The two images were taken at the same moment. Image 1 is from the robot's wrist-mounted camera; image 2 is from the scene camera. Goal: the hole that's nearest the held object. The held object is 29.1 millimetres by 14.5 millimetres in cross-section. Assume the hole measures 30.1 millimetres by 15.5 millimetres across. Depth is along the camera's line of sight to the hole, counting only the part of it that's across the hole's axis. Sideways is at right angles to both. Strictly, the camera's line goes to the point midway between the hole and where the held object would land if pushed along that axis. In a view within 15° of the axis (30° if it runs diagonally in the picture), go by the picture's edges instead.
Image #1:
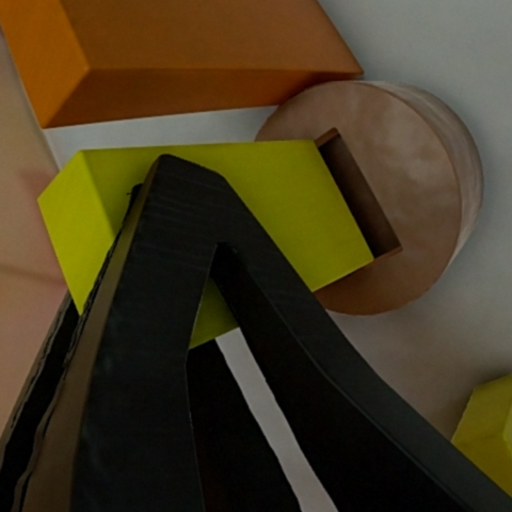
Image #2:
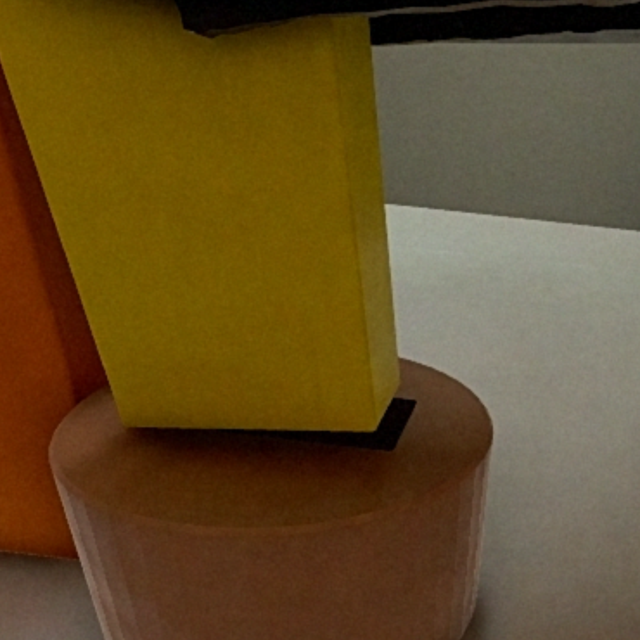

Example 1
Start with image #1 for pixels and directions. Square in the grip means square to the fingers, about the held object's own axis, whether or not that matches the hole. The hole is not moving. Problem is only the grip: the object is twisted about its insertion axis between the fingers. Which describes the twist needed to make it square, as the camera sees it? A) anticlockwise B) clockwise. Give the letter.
A
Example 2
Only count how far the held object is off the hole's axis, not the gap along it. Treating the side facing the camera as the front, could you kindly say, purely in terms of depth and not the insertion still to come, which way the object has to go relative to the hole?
Toward the front
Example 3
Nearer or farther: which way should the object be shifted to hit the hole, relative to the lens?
Nearer
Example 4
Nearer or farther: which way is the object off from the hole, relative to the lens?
Farther
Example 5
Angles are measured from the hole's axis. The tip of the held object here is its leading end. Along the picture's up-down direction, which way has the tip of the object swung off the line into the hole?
Downward
